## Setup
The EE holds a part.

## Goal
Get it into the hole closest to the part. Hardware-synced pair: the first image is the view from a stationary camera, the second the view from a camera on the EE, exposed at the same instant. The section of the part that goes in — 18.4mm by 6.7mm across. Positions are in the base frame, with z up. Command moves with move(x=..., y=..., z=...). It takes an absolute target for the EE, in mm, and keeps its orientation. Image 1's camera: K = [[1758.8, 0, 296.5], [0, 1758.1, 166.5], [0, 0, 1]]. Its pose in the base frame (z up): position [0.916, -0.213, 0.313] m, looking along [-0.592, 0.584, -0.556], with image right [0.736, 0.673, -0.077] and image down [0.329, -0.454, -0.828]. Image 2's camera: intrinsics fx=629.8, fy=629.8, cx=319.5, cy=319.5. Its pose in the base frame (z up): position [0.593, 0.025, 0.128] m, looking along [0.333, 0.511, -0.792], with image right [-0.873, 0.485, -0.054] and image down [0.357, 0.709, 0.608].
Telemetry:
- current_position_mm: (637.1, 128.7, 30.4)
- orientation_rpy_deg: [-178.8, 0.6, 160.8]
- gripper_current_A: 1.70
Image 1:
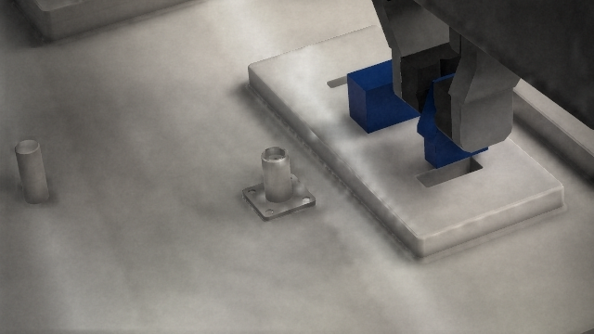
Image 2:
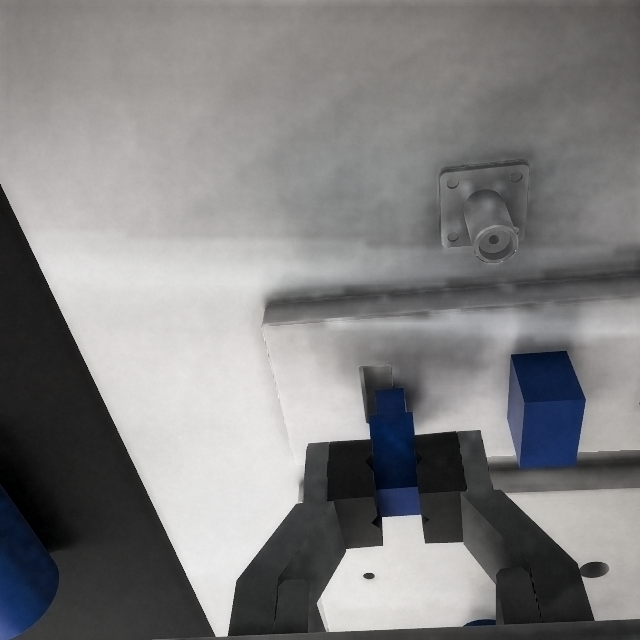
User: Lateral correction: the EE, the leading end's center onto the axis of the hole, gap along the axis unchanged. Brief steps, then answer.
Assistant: Now at (637.1, 128.7, 30.4)
Move by (1.4, -5.6, 0.0)
x: 637.1 + 1.4 = 638.5
y: 128.7 - 5.6 = 123.1
z: 30.4 + 0.0 = 30.4
=> move(x=638.5, y=123.1, z=30.4)

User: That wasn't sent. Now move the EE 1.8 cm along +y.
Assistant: move(x=637.1, y=146.7, z=30.4)
